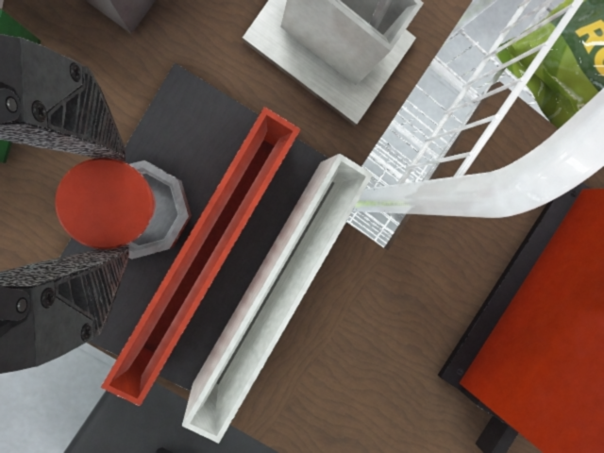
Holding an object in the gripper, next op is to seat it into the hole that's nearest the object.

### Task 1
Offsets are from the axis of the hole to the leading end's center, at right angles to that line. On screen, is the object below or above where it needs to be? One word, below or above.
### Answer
above

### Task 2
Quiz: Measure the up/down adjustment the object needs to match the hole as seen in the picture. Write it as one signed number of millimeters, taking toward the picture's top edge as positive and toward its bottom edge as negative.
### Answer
-3.9 mm
